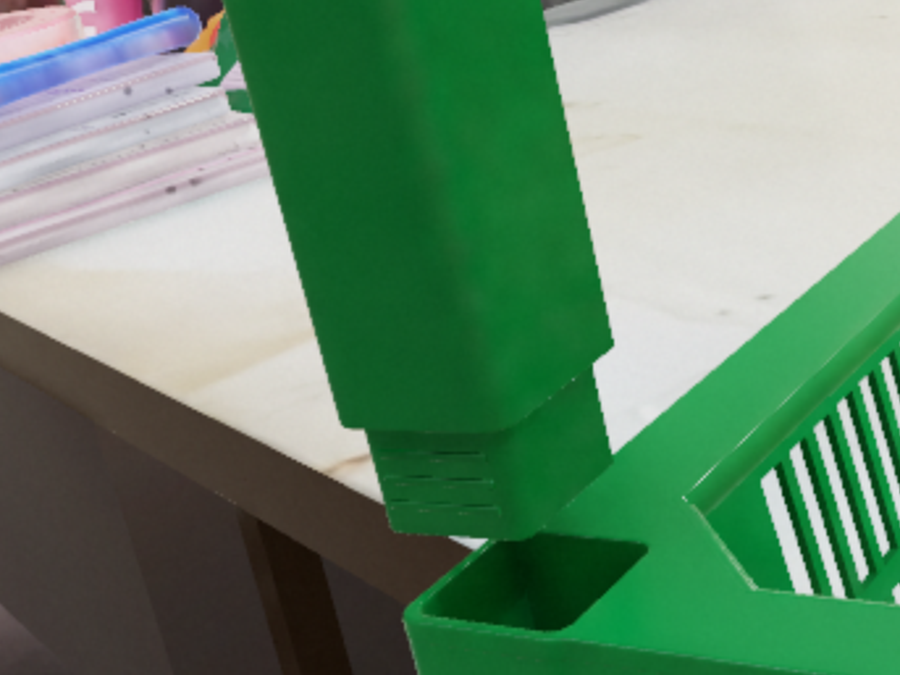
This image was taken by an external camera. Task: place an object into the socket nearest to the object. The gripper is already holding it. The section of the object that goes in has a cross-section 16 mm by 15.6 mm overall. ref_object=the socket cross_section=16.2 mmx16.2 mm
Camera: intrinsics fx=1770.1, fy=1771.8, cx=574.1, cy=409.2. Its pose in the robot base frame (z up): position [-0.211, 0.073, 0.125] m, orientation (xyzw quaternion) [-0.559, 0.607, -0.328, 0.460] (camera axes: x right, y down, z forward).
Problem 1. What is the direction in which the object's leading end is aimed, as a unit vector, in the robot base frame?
[-0.01, -0.02, -1.00]
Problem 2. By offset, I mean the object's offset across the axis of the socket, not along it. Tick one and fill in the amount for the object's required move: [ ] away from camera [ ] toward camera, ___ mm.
Toward camera, 5.4 mm
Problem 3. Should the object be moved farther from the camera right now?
No
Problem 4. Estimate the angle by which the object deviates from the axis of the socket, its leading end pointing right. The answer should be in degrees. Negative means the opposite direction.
+0.9
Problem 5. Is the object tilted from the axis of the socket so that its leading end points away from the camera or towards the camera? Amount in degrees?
0.5° towards
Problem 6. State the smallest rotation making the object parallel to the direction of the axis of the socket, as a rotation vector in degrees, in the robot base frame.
[1, 0, 0]
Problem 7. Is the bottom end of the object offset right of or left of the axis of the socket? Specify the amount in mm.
1.4 mm left
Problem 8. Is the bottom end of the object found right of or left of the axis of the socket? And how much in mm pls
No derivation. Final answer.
1.4 mm left
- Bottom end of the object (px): (500, 498)
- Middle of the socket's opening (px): (535, 579)
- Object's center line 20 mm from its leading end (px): (450, 294)
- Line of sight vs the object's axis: 67.0°
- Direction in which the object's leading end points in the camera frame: [0.21, 0.91, 0.35]
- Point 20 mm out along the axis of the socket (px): (488, 375)
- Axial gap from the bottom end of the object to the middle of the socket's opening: 6.1 mm
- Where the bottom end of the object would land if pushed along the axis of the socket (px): (514, 557)
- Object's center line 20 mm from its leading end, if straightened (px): (453, 294)
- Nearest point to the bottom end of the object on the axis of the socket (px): (521, 518)
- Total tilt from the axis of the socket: 1.0°
